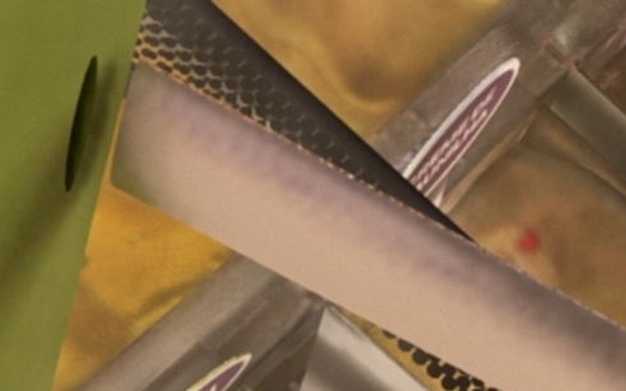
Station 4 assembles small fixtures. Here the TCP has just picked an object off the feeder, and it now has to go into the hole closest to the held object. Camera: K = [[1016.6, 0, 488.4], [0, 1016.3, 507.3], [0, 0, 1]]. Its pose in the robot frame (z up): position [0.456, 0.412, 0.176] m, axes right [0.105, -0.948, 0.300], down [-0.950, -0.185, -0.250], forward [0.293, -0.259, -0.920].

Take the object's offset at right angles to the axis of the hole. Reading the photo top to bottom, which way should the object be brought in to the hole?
Toward the bottom

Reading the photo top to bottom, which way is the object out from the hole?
Toward the top

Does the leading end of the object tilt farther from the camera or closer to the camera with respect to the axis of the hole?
Closer

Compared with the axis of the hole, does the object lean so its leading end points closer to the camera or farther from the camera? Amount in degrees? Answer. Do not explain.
4° closer

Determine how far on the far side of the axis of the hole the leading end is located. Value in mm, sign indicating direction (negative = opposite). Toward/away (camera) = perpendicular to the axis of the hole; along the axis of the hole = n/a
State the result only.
4.2

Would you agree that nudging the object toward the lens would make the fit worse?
No

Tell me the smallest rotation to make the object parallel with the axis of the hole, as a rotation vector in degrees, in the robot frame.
[-2, 1, -5]

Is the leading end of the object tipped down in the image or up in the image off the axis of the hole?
Down

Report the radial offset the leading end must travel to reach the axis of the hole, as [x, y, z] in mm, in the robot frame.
[-4.1, 1.5, 2.4]

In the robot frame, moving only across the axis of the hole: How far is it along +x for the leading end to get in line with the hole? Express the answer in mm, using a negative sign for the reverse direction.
-4.1

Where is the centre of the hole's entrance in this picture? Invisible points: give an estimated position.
[80, 127]

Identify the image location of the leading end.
[124, 123]

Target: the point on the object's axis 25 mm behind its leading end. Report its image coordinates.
[334, 237]

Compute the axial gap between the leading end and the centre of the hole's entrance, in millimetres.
2.3

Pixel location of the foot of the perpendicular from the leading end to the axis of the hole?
[100, 139]

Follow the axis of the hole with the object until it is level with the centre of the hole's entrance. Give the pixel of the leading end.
[105, 112]

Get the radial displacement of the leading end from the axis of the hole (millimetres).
5.0
